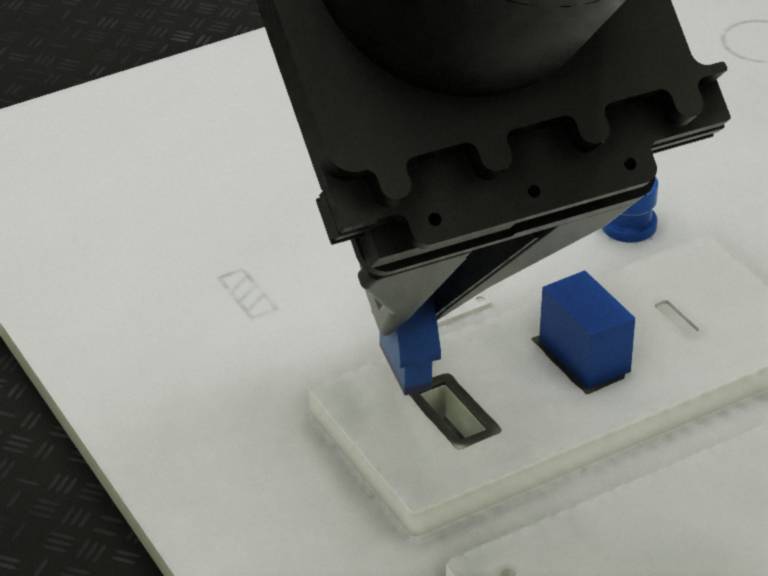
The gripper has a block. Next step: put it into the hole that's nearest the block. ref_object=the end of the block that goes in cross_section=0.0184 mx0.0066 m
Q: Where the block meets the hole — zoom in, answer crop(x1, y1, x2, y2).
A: crop(310, 260, 570, 520)
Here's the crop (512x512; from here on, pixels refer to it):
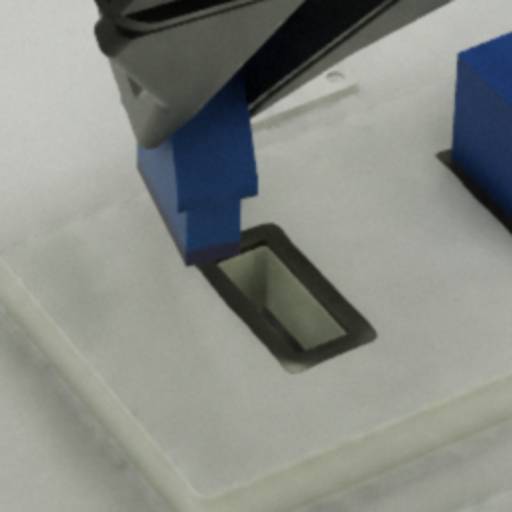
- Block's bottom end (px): [187, 211]
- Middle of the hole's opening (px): [281, 295]
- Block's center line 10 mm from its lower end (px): [188, 144]
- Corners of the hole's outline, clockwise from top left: [211, 259], [266, 238], [351, 332], [296, 354]
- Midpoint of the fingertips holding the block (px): [173, 84]
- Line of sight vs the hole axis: 48 degrees
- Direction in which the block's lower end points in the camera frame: [0.00, 0.78, 0.62]
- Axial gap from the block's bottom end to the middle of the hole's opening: 13.3 mm
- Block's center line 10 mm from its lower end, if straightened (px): [186, 144]
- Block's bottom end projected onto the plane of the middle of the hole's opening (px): [189, 296]
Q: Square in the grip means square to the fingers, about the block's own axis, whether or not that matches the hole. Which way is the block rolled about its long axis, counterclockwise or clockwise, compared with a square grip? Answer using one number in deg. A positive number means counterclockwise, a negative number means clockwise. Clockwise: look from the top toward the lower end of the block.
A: -6
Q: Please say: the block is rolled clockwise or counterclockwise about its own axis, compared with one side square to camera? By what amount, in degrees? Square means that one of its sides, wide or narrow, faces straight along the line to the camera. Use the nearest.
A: Counterclockwise, 19 degrees
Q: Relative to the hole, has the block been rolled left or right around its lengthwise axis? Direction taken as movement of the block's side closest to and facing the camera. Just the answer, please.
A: Left
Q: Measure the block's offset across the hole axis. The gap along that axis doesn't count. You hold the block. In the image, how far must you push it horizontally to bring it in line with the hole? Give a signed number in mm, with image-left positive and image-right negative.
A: -10.8 mm
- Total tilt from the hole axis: 1 degree
